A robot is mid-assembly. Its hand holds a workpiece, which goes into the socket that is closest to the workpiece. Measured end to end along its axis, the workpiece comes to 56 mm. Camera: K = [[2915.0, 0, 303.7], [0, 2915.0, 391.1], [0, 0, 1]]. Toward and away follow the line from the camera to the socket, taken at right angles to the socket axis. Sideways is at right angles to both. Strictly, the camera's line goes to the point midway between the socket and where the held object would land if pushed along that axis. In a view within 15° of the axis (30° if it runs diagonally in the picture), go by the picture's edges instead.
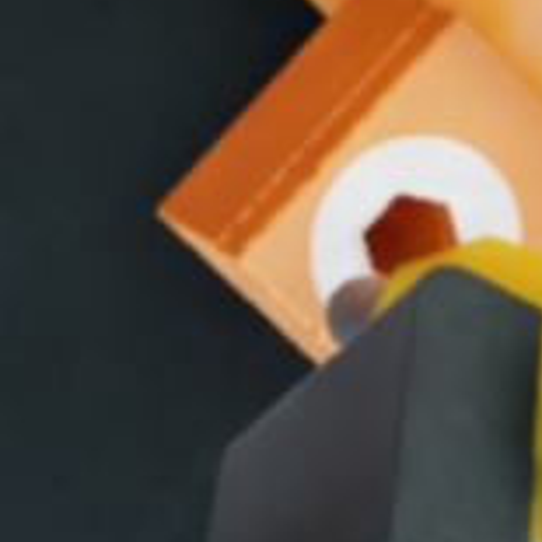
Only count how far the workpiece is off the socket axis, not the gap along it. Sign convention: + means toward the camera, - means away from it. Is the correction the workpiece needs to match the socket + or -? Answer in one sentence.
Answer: The correction is -.
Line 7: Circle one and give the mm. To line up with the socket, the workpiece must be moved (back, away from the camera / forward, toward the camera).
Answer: Back, away from the camera, 6 mm
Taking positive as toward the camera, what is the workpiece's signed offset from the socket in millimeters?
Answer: +6 mm
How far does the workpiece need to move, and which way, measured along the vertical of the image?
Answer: 6 mm toward the top
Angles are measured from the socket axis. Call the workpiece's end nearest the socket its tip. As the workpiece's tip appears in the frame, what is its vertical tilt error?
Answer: Tip tilted down
